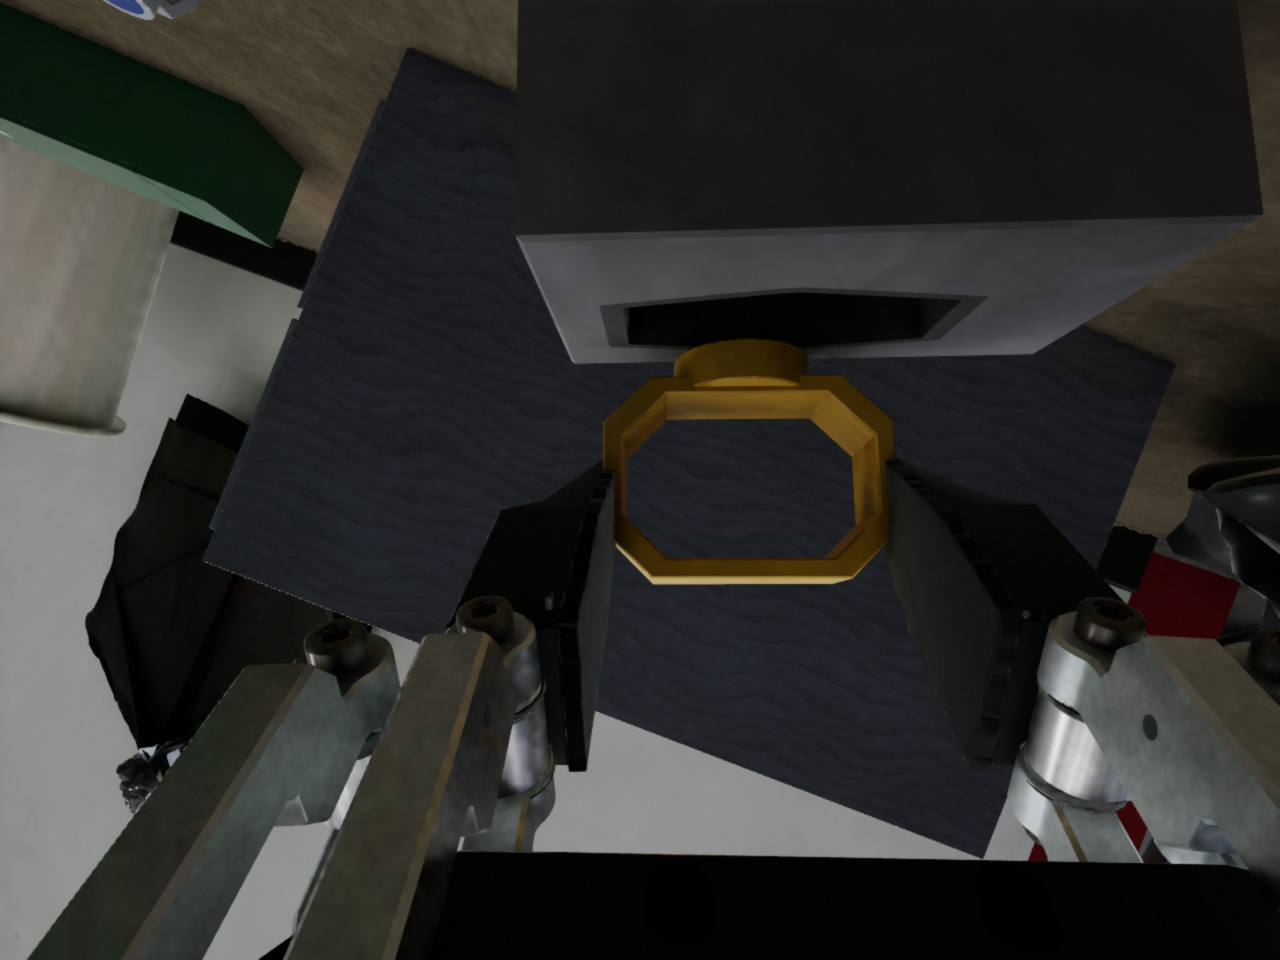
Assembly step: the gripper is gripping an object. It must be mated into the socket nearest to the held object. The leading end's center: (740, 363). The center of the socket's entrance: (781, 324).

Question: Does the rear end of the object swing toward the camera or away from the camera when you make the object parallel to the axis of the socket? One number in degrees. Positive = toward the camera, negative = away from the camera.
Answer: -4
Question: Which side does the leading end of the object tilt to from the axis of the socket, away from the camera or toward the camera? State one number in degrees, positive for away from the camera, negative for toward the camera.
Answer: 4
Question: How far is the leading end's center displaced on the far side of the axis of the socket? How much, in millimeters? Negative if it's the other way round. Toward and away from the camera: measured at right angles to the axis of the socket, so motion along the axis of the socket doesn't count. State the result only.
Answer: 10.6
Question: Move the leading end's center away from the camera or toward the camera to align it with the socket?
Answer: toward
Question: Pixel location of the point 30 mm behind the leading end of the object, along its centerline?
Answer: (745, 528)
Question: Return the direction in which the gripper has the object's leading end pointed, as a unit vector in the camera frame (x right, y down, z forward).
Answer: [0.00, -0.98, 0.20]
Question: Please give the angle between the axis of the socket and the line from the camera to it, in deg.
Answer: 71°
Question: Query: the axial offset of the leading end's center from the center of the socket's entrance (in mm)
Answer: 3.2 mm
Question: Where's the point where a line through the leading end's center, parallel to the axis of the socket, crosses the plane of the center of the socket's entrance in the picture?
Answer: (740, 346)
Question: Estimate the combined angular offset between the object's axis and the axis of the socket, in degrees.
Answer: 4°
